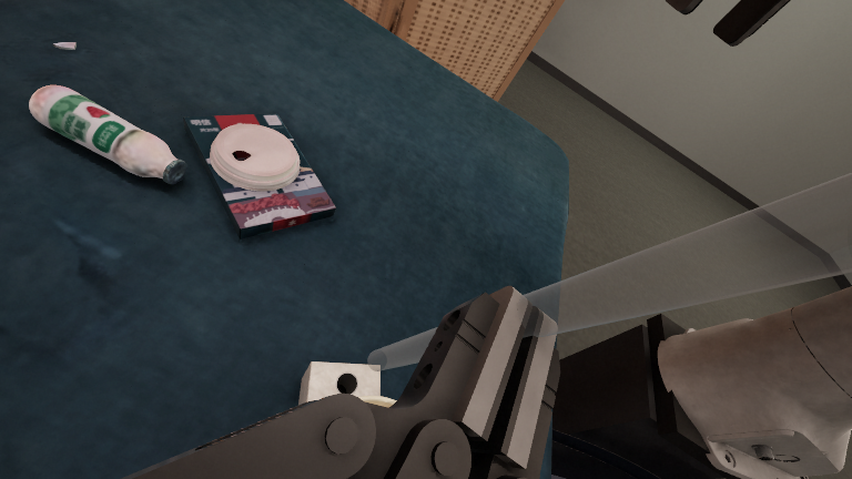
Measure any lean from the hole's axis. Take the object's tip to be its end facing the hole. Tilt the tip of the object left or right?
Right
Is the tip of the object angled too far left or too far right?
Too far left
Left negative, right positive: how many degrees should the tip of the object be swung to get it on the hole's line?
2°
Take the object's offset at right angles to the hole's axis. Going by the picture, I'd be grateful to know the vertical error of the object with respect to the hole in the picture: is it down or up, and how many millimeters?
Down, 4.8 mm
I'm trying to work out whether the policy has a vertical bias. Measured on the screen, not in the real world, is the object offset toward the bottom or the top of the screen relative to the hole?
Bottom
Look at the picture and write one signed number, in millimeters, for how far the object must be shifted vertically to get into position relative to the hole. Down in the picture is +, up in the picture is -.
-4.8 mm
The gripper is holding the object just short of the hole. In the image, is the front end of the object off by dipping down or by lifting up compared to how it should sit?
up
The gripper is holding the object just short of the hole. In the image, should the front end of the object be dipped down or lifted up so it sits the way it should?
down
